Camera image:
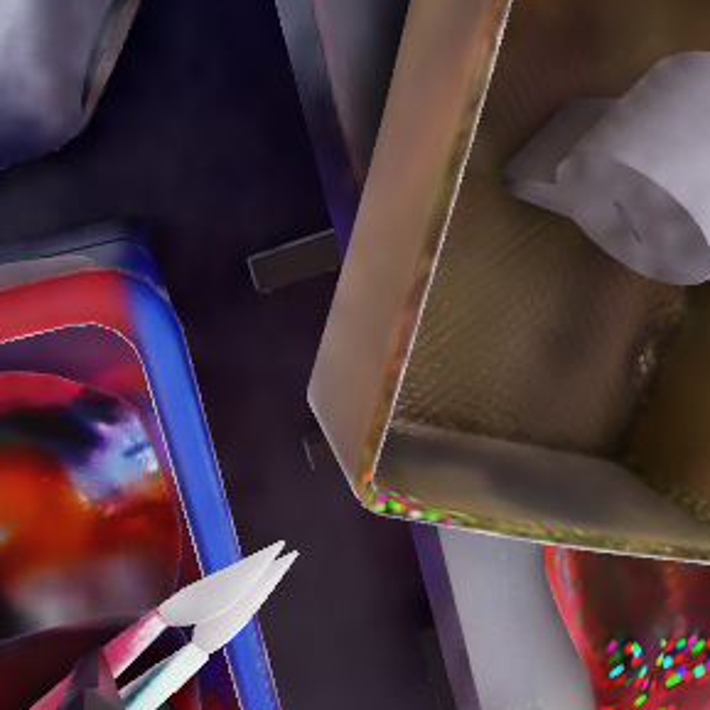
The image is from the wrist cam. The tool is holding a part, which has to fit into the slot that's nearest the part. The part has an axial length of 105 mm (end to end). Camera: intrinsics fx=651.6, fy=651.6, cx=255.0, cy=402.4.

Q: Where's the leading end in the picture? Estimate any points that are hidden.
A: (290, 546)
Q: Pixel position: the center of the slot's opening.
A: (628, 221)
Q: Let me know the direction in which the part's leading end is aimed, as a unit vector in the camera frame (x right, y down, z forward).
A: [0.74, -0.66, -0.13]
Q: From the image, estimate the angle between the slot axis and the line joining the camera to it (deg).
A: 66
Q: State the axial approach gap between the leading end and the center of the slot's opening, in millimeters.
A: 106.5
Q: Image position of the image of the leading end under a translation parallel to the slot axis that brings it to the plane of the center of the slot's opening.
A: (619, 227)
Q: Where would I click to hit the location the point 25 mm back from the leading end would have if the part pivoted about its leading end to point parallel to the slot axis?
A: (220, 614)
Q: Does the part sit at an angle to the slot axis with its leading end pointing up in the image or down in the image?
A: Down
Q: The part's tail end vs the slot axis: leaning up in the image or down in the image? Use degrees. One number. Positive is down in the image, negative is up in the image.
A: -4
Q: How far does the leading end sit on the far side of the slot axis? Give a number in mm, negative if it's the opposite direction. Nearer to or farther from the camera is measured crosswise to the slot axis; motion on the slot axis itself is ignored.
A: 4.6
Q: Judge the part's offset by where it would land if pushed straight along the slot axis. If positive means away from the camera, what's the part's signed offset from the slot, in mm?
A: +4.6 mm
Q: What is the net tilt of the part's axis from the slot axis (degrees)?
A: 4
